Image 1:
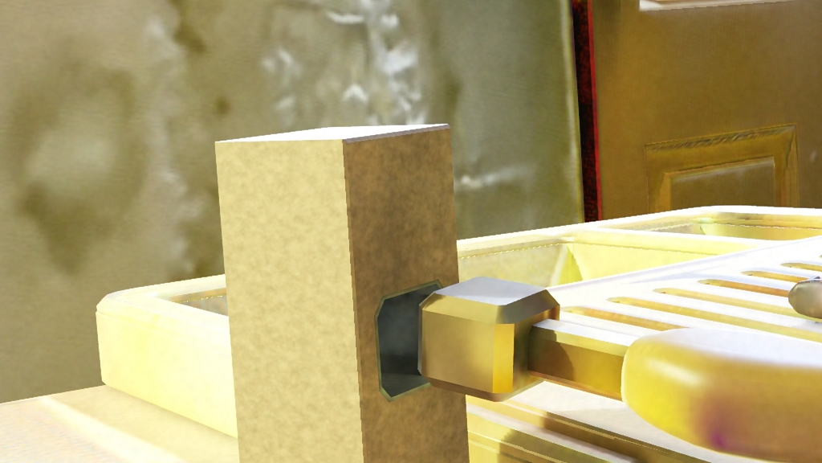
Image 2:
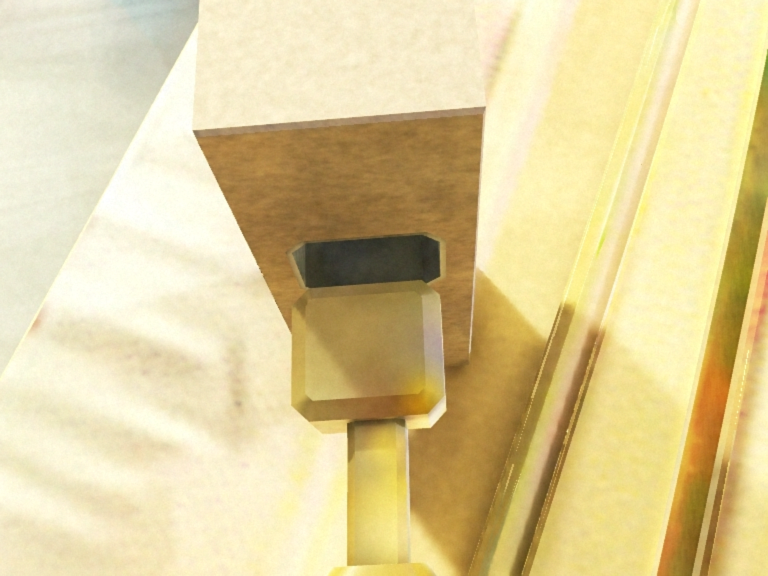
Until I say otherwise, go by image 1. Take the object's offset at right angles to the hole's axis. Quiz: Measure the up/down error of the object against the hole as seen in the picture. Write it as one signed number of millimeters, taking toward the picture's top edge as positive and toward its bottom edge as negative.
+3.0 mm
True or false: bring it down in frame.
True
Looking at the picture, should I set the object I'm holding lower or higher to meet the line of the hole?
lower
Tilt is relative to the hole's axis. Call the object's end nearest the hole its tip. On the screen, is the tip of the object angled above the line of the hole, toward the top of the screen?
Yes
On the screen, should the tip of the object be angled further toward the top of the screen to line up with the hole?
No
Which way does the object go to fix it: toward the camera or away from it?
Away from the camera, 0.7 mm.
